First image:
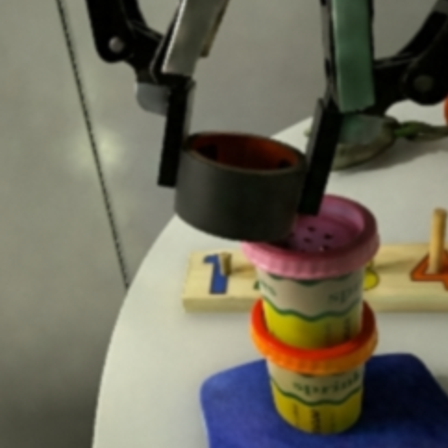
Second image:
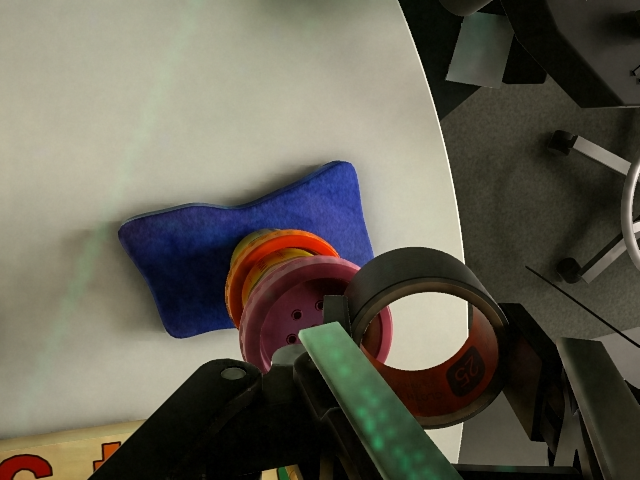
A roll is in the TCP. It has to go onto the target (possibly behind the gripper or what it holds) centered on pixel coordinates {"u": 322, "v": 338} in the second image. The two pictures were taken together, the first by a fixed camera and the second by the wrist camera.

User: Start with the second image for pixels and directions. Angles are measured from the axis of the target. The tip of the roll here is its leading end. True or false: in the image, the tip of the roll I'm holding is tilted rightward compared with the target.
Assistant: True
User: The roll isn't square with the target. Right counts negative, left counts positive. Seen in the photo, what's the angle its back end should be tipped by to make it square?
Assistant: -15°
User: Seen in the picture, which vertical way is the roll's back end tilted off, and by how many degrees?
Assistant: Down, 6°
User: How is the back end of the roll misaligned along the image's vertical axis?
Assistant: Tilted down
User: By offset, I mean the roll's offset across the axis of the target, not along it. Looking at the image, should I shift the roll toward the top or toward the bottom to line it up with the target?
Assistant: Shift it toward the bottom of the image.
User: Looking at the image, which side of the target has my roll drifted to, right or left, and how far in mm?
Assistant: Right, 26.8 mm
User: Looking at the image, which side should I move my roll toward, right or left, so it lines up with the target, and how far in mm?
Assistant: Left, 26.8 mm
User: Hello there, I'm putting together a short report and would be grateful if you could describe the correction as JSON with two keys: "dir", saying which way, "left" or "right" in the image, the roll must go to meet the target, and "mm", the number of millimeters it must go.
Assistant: {"dir": "left", "mm": 26.8}
